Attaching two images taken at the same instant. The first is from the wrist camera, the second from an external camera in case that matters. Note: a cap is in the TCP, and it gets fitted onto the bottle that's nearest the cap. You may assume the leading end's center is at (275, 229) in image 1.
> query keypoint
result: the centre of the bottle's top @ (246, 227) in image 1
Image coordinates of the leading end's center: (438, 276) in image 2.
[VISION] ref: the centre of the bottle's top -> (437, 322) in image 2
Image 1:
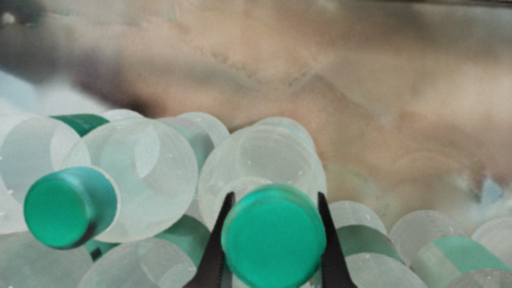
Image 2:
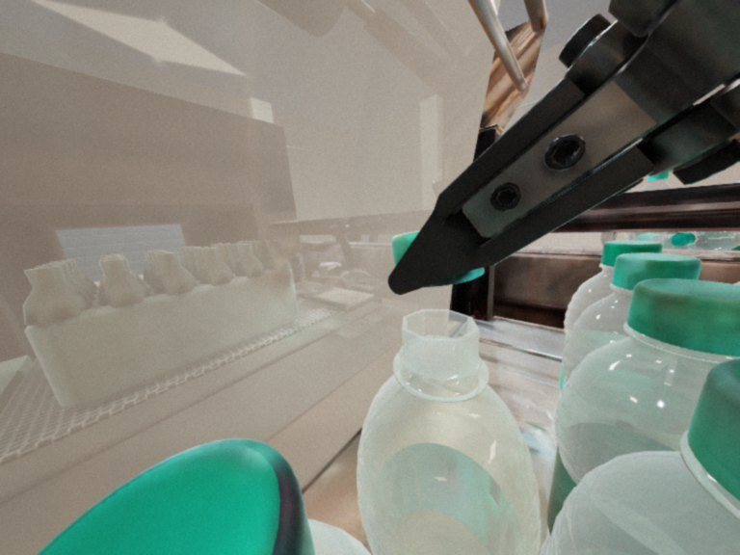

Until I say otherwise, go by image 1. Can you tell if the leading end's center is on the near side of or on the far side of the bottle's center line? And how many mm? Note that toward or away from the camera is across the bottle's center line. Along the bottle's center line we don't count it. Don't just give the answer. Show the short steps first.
Image 1: leading end at (275, 229), bottle at (246, 227)
Image 2: leading end at (438, 276), bottle at (437, 322)
Let g be the gap along the axis, d the offset away from image 1's camera, and s the offset to the right in image 1
s ≈ 10.0 mm
In image 1 it looks -3.1 mm out along the axis: 0.34 g + 0.94 d - 0.1 s = -3.1
In image 2 it looks 16.9 mm out along the axis: 0.91 g - 0.25 d + 0.34 s = 16.9
Solving: g = 12.9 mm, d = -6.9 mm
Answer: 6.9 mm to the near side
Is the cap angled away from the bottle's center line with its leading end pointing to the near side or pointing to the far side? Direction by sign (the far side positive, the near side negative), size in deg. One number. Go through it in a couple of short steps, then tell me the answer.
If it were straight, the cap would be seen about 19° from end-on
It's seen about 12° from end-on
Its back end leans 19 - 12 = 7° to the near side, so its leading end points to the far side
Answer: 7
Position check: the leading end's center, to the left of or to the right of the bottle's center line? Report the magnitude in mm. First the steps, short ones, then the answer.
Leading end at (275, 229), bottle at (246, 227)
Gap along the axis ≈ 12.9 mm
Pushed straight on, it lands at (277, 218)
Its miss has a component of 27.5 px right
Scale that way ≈ 2.75 px/mm
Offset = 27.5 / 2.75 = 10.0 mm
Answer: 10.0 mm right
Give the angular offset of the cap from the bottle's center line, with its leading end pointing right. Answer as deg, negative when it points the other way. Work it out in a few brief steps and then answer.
Leading end at (275, 229)
10 mm back along its center line: (274, 236)
If it were straight, that would be at (274, 240)
The difference has a component of 1.1 px left
At about 3.3 px/mm, that's 1.1 / 3.3 = 0.3 mm
Its back end leans asin(0.3 / 10) = 2° that way, so its leading end points right
Answer: 2
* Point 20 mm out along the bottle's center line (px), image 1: (238, 248)
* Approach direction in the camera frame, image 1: [0.11, -0.11, 0.99]
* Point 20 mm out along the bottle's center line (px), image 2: (437, 264)
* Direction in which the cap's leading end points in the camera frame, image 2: [0.17, 0.97, 0.17]
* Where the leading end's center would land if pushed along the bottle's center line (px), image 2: (438, 309)
